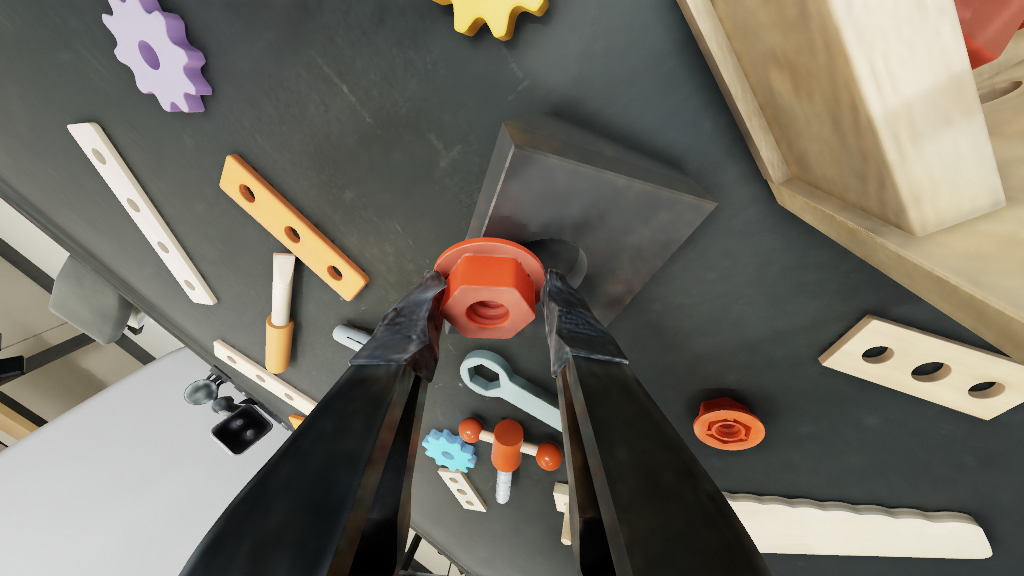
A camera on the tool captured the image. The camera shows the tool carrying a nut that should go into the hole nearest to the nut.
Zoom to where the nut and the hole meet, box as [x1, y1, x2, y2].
[290, 0, 760, 470]
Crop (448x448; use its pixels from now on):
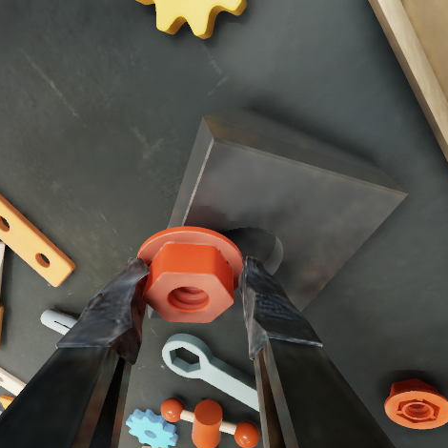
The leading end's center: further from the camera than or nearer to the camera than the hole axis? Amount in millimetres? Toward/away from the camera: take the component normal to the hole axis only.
nearer, 17.5 mm
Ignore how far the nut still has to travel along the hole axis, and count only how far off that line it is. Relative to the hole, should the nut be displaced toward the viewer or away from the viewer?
Away from the viewer
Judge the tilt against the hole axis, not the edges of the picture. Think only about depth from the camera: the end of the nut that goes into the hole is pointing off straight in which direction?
Away from the camera
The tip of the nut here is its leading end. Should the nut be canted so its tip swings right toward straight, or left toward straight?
Left
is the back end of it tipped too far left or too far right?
left
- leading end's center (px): [190, 266]
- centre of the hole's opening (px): [236, 265]
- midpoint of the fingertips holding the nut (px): [196, 262]
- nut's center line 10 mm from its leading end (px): [189, 290]
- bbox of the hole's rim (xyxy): [188, 227, 283, 295]
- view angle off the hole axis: 50°
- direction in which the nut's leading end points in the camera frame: [0.00, -0.75, 0.66]
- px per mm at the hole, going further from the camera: 1.7
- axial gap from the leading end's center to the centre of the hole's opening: 9.7 mm
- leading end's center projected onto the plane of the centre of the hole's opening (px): [186, 246]
